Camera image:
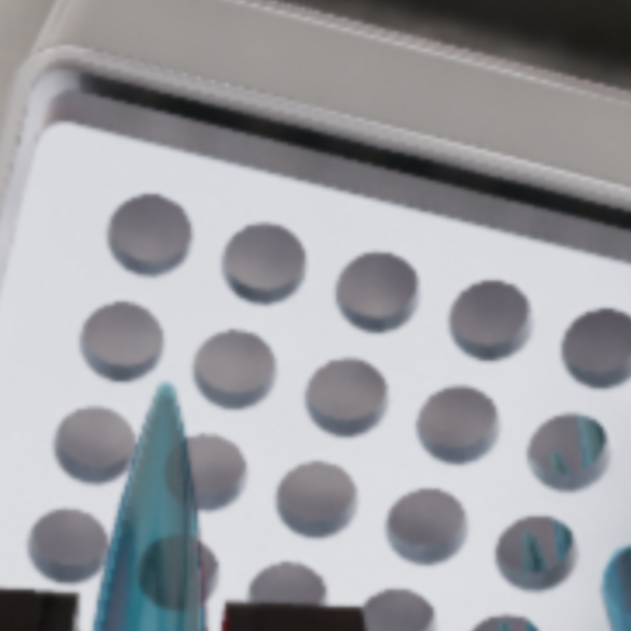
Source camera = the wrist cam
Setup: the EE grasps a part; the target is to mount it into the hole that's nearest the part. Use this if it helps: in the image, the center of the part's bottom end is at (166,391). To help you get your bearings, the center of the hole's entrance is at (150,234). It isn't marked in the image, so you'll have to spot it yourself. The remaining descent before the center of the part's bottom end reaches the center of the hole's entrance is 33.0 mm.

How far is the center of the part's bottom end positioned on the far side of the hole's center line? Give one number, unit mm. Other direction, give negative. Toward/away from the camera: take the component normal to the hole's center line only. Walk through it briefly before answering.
Leading end at (166,391), hole at (150,234)
Gap along the axis ≈ 33.0 mm
Pushed straight in, it lands at (180,253)
Its miss has a component of 14.7 px further from the camera
Scale that way ≈ 10.6 px/mm
Offset = 14.7 / 10.6 = 1.4 mm
=> 1.4
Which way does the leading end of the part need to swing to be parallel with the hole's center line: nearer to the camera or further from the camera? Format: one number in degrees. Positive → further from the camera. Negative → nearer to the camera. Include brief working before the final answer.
If it were straight, the part would be seen about 22° from end-on
It's seen about 20° from end-on
Its rear end leans 22 - 20 = 2° nearer to the camera, so its leading end points further from the camera
=> -2
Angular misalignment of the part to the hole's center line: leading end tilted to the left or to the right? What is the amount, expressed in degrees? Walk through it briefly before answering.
Leading end at (166,391)
30 mm back along its center line: (155,548)
If it were straight, that would be at (147,566)
The difference has a component of 6.0 px to the right
At about 15.65 px/mm, that's 6.0 / 15.65 = 0.4 mm
Its rear end leans asin(0.4 / 30) = 1° that way, so its leading end points to the left
=> left, 1°
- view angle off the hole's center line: 18°
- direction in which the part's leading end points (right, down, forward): [0.00, -0.25, 0.97]
